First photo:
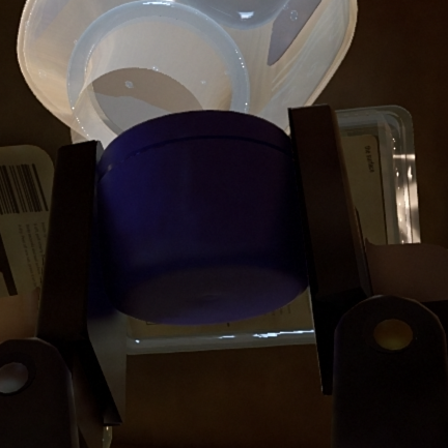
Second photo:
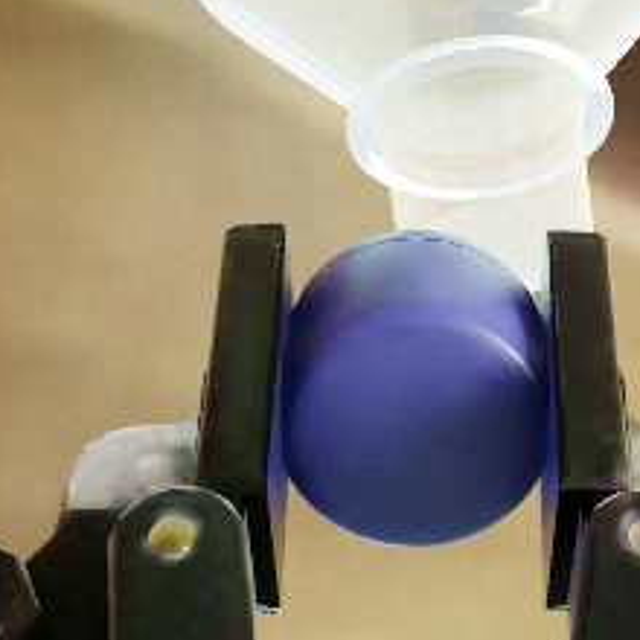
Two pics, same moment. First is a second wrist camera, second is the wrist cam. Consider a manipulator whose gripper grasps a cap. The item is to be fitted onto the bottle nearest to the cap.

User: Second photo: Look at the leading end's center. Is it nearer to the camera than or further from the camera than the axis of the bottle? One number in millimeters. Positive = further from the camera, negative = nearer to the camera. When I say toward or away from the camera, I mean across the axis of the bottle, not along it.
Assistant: -1
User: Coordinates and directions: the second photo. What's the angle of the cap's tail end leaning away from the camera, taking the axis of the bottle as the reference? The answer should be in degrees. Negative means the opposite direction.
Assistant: -37.4
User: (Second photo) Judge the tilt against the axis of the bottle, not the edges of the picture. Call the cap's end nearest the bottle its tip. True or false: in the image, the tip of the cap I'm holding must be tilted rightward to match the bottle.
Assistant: False
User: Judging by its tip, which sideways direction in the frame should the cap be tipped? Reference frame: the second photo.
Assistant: Left
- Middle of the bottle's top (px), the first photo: (139, 135)
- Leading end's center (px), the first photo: (196, 158)
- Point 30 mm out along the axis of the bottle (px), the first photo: (99, 230)
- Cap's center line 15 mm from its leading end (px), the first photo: (205, 252)
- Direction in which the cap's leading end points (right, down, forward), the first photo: [-0.08, -0.91, 0.42]
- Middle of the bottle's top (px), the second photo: (498, 252)
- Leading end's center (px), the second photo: (416, 344)
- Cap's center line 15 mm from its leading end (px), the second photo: (415, 405)
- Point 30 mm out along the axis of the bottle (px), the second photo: (531, 486)
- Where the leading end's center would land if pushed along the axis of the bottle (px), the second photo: (407, 260)
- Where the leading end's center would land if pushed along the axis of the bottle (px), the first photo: (205, 127)
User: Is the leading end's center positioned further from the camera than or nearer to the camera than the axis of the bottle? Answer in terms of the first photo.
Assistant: Nearer
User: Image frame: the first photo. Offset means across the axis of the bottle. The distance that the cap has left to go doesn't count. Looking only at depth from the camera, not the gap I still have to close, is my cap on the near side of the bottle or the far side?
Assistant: It's on the near side.
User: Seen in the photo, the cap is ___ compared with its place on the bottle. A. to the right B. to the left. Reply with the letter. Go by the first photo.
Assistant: A
